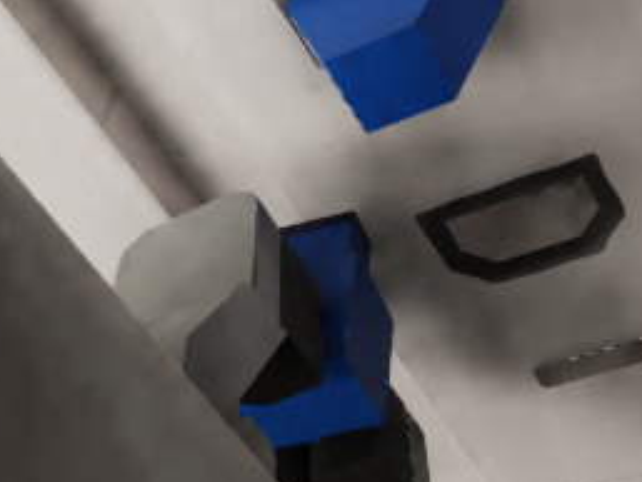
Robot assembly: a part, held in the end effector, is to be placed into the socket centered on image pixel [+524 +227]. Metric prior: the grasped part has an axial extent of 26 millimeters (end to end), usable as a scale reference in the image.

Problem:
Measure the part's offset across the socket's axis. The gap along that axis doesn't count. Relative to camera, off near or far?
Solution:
Far
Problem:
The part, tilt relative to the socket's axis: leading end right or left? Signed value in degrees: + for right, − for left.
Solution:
+2
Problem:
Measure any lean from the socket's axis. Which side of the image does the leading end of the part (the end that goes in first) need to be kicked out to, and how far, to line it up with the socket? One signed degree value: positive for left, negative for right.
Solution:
2°
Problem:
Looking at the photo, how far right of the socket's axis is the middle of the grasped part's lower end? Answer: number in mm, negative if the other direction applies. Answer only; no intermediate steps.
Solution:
-28
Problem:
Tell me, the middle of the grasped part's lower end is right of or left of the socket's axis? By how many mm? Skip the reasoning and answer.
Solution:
left, 28 mm
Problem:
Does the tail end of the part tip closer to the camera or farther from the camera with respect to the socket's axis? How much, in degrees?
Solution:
0°
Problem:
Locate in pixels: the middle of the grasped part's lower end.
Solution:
[306, 246]
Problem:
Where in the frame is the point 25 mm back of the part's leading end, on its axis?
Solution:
[277, 402]
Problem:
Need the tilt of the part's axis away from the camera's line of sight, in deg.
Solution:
44°
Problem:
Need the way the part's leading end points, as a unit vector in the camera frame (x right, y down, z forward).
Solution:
[0.12, -0.59, 0.80]
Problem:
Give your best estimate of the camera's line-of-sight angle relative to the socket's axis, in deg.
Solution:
42°
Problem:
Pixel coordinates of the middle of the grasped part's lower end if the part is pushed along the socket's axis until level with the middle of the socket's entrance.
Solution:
[307, 242]
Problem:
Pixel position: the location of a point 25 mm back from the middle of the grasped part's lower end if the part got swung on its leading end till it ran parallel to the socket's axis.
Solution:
[286, 402]
